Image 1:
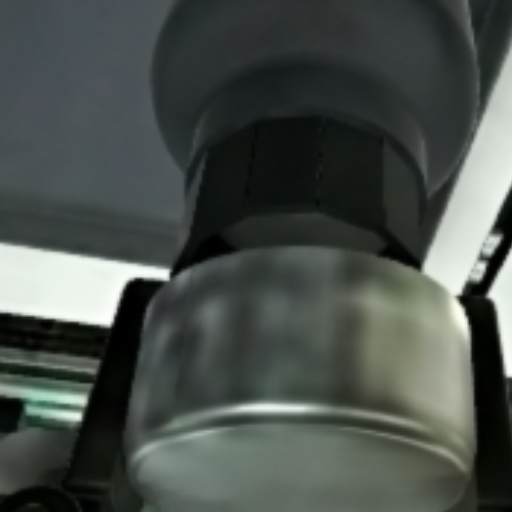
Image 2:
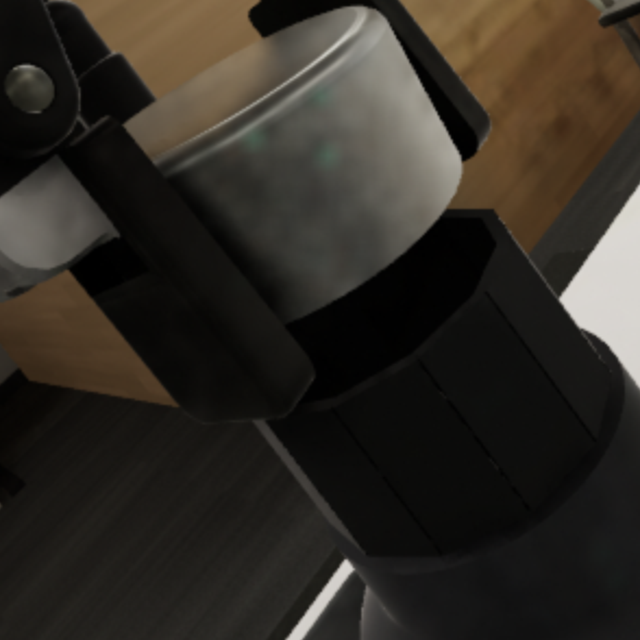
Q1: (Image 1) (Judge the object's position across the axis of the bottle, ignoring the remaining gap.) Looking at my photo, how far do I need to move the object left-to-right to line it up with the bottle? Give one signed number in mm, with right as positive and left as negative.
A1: -2.1 mm
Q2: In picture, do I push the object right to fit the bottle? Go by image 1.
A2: No
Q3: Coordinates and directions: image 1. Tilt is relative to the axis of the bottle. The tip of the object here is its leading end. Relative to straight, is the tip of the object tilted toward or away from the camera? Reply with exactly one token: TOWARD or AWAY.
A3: TOWARD
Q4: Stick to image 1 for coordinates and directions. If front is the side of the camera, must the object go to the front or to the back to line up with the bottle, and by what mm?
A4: To the back, 5.3 mm.
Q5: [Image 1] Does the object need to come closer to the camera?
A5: No.
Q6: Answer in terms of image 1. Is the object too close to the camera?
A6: Yes.
